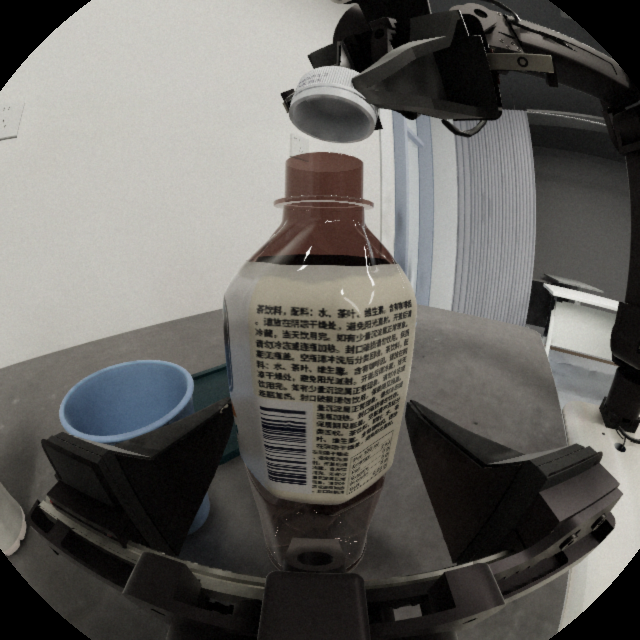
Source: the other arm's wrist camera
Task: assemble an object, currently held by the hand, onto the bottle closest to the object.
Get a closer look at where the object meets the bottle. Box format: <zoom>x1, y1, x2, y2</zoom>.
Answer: <zoom>260, 60, 430, 230</zoom>
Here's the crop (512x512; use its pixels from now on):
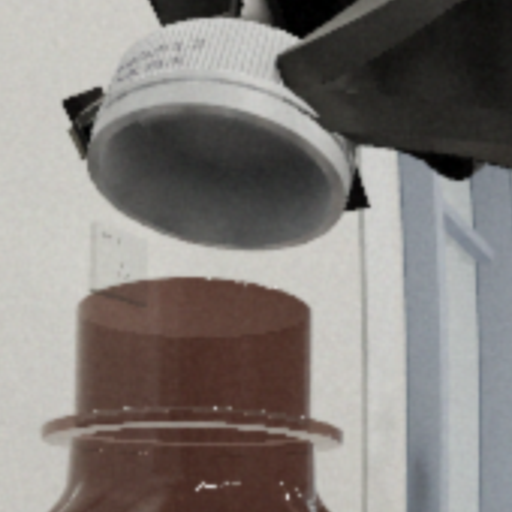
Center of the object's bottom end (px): (214, 185)
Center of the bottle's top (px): (194, 310)
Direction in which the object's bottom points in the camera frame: [-0.20, 0.97, 0.11]
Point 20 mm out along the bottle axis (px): (197, 147)
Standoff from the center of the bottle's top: 17.6 mm
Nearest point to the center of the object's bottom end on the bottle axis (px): (197, 165)
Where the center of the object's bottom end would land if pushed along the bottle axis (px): (212, 324)
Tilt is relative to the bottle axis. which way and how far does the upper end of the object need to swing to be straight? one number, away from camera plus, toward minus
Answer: -11°
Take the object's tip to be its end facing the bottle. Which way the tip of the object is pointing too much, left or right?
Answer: It points too much to the left.
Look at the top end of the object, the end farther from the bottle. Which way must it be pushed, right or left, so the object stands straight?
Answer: Left
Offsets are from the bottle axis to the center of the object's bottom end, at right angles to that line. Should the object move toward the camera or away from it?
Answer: toward
